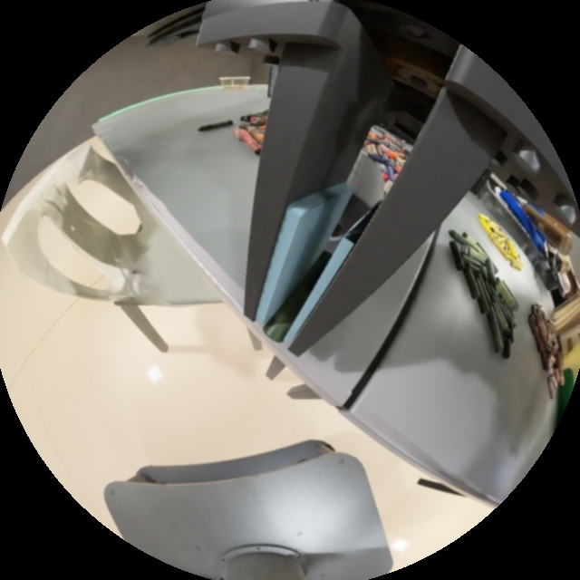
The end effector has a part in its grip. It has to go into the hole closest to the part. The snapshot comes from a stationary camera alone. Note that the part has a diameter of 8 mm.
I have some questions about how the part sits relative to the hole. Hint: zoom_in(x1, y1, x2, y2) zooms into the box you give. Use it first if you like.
zoom_in(260, 190, 420, 350)
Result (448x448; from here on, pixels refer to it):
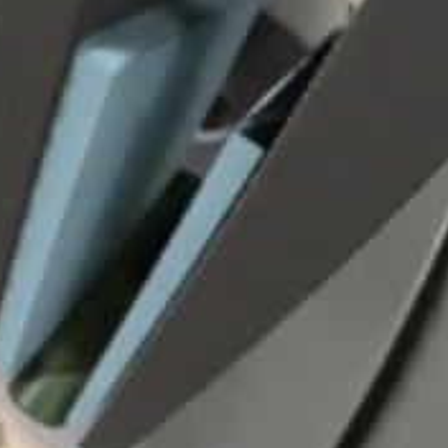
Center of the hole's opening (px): x=197, y=113
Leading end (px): x=203, y=184
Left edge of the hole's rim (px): x=163, y=100
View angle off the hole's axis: 39.3°
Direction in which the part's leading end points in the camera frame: [0.61, -0.78, 0.16]
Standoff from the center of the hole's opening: 9 mm
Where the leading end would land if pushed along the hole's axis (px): x=219, y=140
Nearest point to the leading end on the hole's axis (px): x=179, y=156
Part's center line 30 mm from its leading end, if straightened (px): x=121, y=400
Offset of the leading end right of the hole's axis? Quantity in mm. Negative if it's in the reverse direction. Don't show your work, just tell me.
+4
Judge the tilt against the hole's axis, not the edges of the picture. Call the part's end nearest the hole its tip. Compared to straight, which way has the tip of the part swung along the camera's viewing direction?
Toward the camera
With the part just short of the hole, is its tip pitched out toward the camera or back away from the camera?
Out toward the camera
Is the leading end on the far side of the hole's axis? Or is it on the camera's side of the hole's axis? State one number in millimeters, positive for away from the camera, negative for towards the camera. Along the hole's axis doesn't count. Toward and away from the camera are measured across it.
+3
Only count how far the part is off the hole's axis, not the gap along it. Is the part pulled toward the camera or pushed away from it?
pushed
